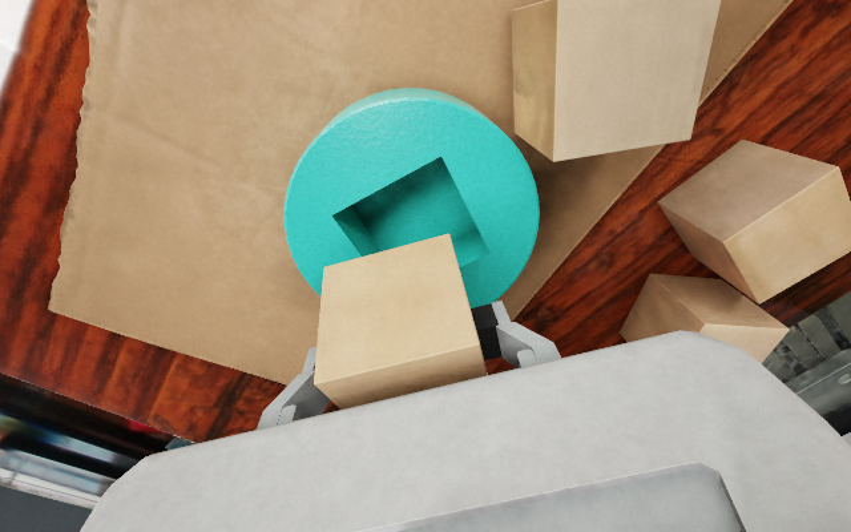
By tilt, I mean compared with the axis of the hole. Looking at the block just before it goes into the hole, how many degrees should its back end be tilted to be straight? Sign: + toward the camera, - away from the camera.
+15°

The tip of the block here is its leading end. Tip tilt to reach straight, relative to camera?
15° away from the camera.

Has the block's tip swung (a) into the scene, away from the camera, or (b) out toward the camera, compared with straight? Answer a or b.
b

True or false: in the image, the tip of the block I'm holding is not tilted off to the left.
False

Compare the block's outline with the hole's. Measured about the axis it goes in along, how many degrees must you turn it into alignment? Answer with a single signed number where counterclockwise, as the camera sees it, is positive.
+13 degrees

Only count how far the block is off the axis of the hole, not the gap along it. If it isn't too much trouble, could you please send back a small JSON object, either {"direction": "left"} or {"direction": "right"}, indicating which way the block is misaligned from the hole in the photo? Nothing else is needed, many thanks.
{"direction": "left"}

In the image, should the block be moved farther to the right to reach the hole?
Yes

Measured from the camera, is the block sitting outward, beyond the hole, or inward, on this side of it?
Outward

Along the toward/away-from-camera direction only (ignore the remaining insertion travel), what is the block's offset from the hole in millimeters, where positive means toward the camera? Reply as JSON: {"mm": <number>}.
{"mm": -20.6}

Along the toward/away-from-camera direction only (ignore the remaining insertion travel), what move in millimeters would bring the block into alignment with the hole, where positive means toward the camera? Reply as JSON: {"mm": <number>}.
{"mm": 20.6}
